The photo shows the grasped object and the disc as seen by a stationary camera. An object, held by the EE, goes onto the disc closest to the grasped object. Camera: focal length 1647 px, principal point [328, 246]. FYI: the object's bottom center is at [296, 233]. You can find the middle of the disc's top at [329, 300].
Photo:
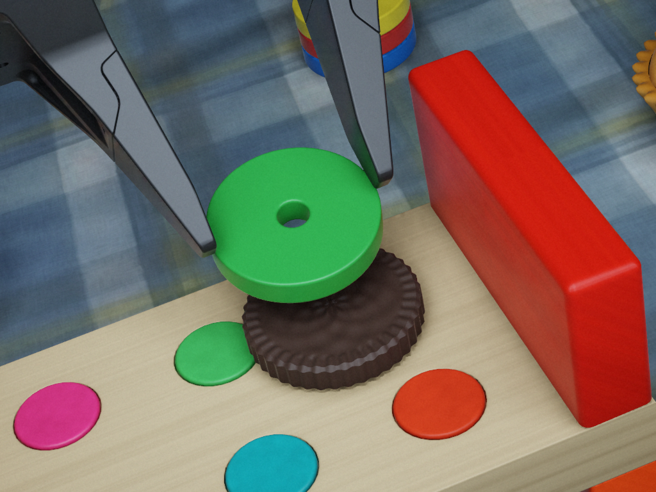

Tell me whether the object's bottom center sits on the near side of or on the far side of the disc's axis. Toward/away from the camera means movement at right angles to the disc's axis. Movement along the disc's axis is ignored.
Far side

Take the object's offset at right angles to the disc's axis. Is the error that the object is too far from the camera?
Yes

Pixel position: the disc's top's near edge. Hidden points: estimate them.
[345, 361]

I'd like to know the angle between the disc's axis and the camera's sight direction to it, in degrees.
47.3

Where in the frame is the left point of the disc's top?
[242, 322]

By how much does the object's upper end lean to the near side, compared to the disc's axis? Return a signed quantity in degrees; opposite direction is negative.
11.6

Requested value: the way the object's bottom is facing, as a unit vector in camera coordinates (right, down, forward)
[0.10, 0.60, 0.79]

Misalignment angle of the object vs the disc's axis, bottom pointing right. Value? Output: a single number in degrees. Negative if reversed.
-2.7

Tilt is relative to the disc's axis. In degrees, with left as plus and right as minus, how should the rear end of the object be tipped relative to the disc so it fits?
+2.7°

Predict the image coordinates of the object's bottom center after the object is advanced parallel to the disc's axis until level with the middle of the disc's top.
[308, 279]
